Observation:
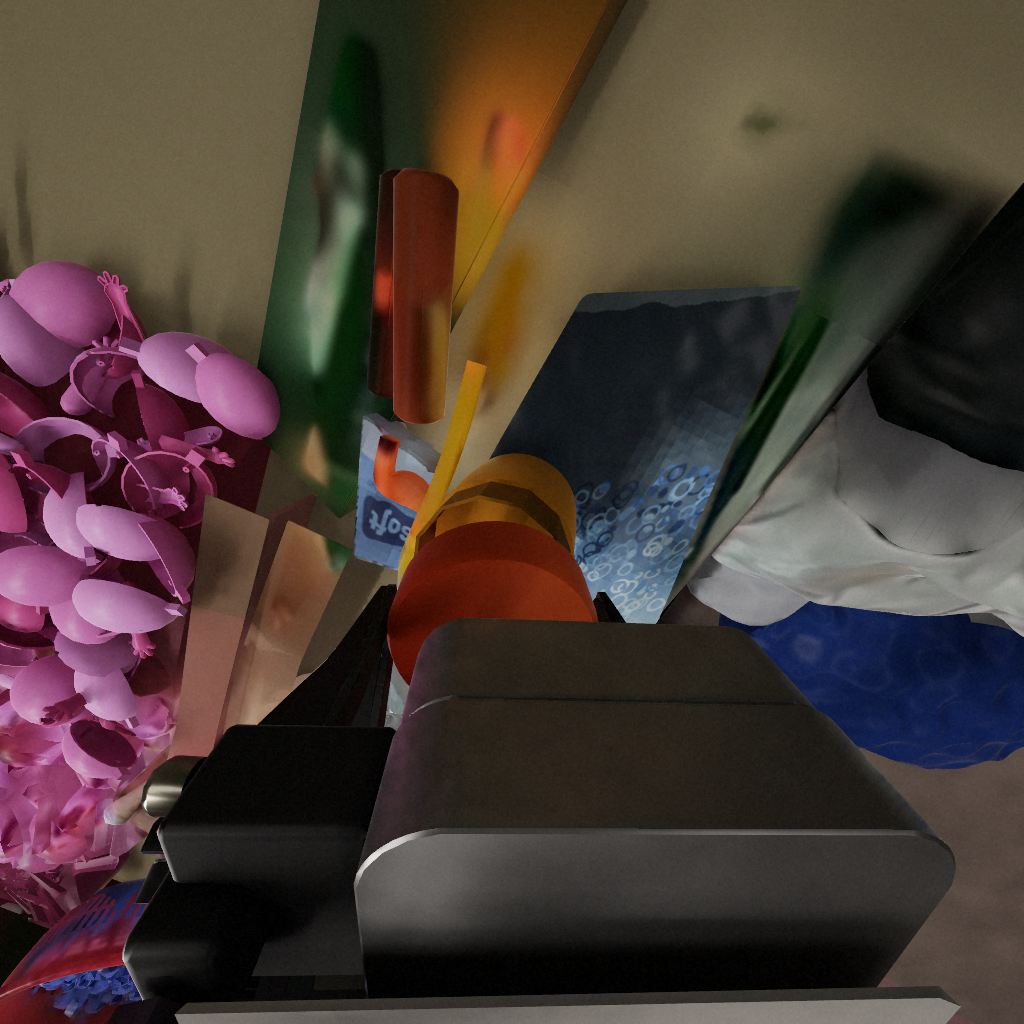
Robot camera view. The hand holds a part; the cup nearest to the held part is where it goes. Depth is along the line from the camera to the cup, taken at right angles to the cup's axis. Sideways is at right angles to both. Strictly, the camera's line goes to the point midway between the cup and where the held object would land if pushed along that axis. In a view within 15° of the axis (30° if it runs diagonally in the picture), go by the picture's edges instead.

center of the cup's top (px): [488, 572]
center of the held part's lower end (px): [494, 603]
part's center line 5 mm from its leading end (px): [494, 612]
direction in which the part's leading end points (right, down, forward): [-0.03, -0.41, 0.91]
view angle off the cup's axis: 30°
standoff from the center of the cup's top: 11.0 mm
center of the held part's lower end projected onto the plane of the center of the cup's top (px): [499, 589]
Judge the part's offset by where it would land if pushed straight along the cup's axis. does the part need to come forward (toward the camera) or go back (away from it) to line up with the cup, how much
forward, 5.2 mm
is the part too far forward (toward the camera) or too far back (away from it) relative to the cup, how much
too far back, 5.2 mm
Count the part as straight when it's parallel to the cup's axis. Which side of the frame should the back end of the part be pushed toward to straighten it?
Left
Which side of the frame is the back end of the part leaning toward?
Right
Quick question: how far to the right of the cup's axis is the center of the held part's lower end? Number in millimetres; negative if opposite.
6.9
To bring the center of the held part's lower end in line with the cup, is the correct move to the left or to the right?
left
